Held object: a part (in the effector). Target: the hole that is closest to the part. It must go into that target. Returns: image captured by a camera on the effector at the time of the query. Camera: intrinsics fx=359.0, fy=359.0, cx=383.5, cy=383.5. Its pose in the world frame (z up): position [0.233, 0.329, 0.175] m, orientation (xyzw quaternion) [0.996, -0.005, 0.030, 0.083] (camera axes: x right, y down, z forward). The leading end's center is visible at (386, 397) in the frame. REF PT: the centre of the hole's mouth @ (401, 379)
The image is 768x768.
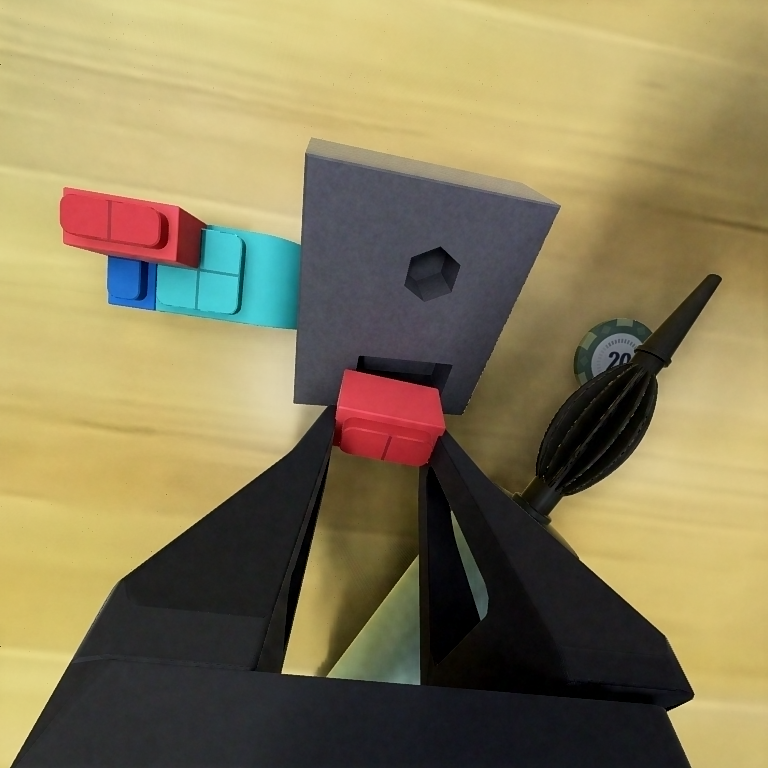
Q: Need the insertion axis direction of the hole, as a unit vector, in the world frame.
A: [-0.05, 0.52, -0.85]

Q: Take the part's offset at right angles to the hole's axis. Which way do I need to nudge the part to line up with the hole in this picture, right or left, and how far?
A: Right, 6.2 mm

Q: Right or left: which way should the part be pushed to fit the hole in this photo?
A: It should be pushed to the right.

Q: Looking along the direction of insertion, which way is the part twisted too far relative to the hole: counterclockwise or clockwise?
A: clockwise

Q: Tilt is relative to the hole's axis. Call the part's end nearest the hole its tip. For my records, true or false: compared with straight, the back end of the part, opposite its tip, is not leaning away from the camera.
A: True

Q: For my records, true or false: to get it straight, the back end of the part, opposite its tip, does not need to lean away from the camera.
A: False

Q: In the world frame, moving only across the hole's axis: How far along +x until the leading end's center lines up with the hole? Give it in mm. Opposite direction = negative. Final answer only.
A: 5.7

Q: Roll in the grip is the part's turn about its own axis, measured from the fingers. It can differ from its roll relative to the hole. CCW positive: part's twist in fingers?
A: -2.7°

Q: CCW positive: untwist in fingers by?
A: +2.7°

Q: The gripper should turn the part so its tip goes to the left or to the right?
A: So the tip goes to the left.

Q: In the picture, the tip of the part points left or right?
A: right

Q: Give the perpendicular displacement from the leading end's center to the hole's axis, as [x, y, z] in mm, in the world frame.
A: [5.7, 2.6, 1.3]
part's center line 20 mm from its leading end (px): (386, 438)
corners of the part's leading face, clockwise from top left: (345, 368), (438, 388), (424, 423), (336, 405)
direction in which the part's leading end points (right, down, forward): [0.01, -0.58, 0.82]
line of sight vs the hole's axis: 40.9°
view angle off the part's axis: 37.3°
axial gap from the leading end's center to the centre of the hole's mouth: 5.8 mm
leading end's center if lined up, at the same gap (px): (404, 390)
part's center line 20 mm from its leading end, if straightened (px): (394, 443)
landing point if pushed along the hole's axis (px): (385, 386)
